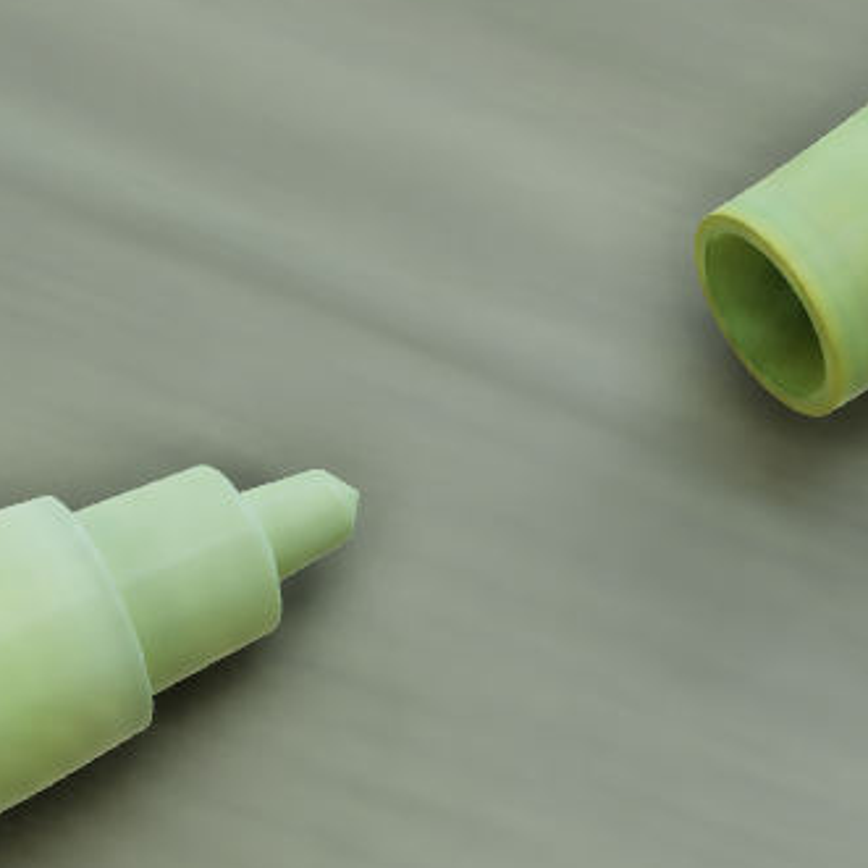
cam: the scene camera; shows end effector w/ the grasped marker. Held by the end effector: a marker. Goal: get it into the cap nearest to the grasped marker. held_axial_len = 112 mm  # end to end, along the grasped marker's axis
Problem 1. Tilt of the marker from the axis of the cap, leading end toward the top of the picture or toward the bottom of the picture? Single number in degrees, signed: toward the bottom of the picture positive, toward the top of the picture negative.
+7
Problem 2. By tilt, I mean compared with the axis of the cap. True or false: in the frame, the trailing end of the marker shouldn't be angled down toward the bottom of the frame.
False
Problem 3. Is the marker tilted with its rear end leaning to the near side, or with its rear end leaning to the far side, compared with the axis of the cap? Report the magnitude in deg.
near side, 6°
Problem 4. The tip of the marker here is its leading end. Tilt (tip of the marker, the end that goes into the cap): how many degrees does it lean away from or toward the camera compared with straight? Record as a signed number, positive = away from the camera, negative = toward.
6°
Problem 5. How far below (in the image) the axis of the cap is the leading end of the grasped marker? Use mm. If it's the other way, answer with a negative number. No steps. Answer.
-4.1
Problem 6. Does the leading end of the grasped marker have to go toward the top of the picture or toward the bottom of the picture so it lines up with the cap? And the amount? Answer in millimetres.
down, 4.1 mm
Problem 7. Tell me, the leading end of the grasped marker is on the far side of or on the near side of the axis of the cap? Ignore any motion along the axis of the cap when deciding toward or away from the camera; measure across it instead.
far side
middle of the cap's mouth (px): [763, 316]
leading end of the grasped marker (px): [358, 492]
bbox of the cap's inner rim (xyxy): [705, 232, 824, 398]
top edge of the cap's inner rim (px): [713, 235]
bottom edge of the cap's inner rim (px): [813, 397]
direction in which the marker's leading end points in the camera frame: [0.84, -0.36, 0.42]
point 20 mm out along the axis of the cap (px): [522, 465]
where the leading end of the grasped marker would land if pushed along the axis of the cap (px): [700, 285]
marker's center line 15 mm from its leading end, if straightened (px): [163, 610]
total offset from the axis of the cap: 7.7 mm
